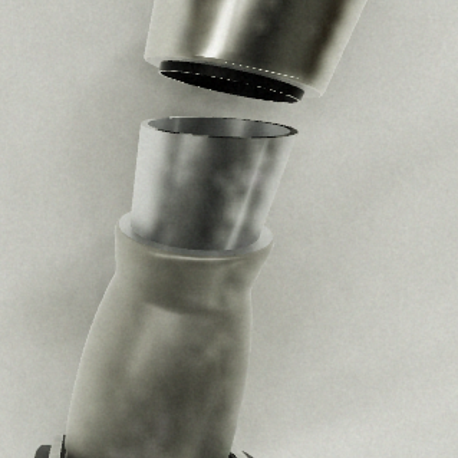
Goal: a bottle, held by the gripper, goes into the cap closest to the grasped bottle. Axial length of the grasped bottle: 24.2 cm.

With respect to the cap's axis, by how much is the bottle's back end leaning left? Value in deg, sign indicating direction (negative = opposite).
-6.7

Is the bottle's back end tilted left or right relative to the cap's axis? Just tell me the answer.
Right

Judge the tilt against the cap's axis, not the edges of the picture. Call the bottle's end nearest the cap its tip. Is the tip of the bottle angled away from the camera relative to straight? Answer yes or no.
no

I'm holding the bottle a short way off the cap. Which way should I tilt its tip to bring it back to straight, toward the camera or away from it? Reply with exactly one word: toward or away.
away

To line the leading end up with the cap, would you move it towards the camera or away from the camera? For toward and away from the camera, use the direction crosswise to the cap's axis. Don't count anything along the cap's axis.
Away
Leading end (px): (216, 125)
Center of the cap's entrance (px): (227, 87)
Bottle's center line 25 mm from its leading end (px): (187, 254)
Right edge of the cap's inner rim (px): (297, 102)
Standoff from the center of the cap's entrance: 0.7 cm
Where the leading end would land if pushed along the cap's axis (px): (232, 77)
